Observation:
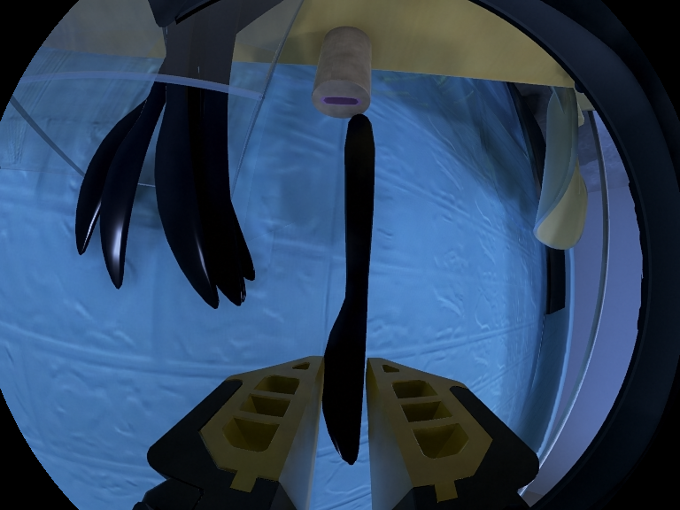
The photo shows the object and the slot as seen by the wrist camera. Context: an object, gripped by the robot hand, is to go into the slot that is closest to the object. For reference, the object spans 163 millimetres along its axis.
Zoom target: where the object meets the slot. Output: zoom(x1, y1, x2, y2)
zoom(280, 50, 440, 210)
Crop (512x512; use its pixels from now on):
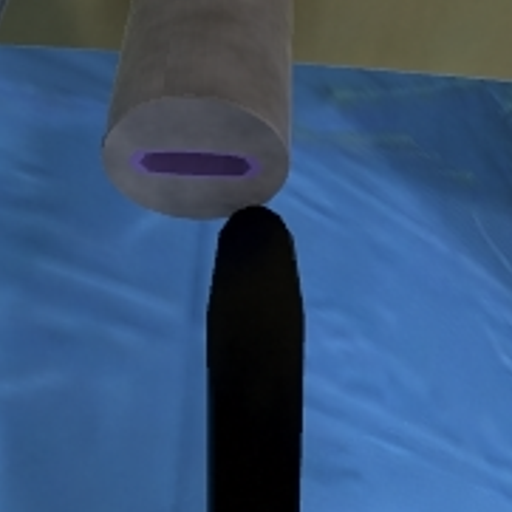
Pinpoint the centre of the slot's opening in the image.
(195, 164)
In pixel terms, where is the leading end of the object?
(257, 210)
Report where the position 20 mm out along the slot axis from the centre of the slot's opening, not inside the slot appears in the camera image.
(184, 269)
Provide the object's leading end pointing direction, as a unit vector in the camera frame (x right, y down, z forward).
[0.06, -0.99, 0.16]
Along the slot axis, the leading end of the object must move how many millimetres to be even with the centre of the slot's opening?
1 mm
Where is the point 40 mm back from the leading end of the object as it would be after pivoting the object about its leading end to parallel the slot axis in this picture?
(245, 439)
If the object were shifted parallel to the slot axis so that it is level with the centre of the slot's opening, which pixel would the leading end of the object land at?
(257, 204)
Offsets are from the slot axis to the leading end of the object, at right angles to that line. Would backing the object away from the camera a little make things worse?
Yes
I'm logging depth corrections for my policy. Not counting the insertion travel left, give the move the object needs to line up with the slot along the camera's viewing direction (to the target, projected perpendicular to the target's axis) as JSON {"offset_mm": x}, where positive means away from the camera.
{"offset_mm": -9}
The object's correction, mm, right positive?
-10 mm
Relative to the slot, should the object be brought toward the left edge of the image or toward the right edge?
It should be brought toward the left edge.
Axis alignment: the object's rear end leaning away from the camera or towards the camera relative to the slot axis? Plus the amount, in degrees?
towards, 1.2 deg
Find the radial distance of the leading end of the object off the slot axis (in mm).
13 mm
